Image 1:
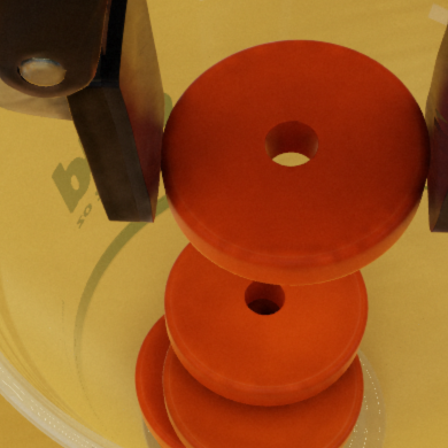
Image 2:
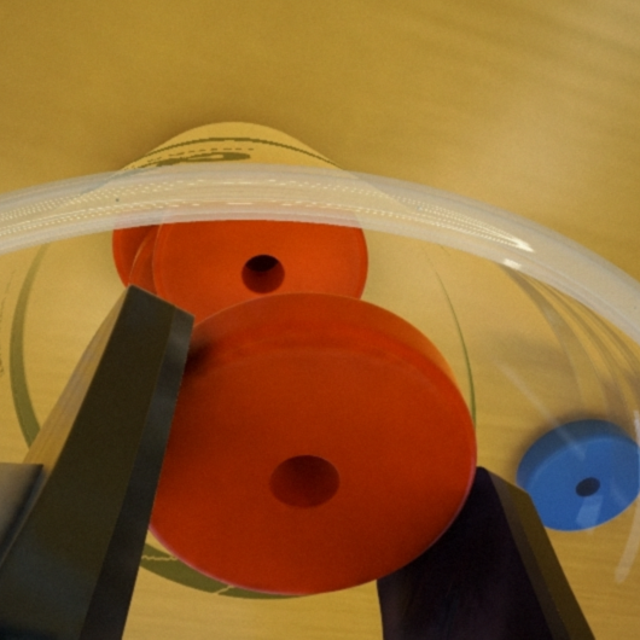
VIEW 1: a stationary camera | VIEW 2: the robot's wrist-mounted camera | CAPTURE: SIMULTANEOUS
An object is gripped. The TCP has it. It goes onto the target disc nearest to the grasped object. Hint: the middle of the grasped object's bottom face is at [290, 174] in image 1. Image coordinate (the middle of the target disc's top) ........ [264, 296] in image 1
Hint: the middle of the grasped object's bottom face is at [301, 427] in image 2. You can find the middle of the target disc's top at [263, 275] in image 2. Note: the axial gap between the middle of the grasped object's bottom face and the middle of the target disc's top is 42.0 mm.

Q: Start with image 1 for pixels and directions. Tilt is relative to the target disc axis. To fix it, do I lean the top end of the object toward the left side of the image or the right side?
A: Right side

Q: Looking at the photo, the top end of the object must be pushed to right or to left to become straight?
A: right

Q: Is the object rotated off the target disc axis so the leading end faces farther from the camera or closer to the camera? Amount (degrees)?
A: farther, 2°

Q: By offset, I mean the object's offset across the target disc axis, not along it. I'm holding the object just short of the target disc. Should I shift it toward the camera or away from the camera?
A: I should shift it toward the camera.

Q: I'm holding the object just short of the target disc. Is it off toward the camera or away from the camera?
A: It's off away from the camera.
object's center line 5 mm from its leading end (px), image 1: [291, 157]
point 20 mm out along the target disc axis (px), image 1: [269, 248]
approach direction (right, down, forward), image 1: [0.16, 0.45, 0.88]
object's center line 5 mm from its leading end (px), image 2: [303, 456]
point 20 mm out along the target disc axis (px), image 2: [269, 333]
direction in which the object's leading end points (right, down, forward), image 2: [-0.06, -0.47, 0.88]
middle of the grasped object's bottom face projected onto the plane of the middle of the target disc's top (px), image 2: [277, 274]
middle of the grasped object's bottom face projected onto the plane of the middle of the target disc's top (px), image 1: [276, 290]
